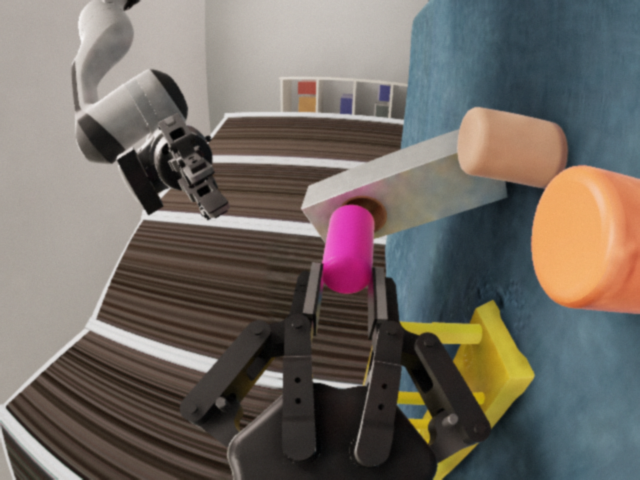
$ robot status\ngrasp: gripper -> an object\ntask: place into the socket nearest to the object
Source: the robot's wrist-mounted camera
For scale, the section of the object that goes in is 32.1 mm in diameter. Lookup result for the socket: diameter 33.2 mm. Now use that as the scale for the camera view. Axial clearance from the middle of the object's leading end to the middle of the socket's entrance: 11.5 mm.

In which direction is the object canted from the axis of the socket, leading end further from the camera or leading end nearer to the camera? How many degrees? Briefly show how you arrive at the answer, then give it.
If it were straight, the object would be seen about 39° from end-on
It's seen about 35° from end-on
Its rear end leans 39 - 35 = 4° nearer to the camera, so its leading end points further from the camera
Answer: further, 4°
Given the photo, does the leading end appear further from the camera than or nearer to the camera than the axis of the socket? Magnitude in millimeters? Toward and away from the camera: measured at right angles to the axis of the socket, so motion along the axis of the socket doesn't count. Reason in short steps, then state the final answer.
Leading end at (352, 223), socket at (362, 216)
Gap along the axis ≈ 11.5 mm
Pushed straight in, it lands at (352, 214)
Its miss has a component of 1.8 px nearer to the camera
Scale that way ≈ 1.07 px/mm
Offset = 1.8 / 1.07 = 1.7 mm
Answer: nearer, 1.7 mm
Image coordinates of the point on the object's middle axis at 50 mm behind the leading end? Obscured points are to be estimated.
(347, 273)
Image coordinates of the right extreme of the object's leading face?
(374, 225)
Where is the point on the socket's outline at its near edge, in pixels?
(364, 197)
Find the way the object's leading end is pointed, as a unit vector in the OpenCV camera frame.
[0.13, -0.61, 0.78]
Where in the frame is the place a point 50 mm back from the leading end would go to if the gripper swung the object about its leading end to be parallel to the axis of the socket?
(346, 277)
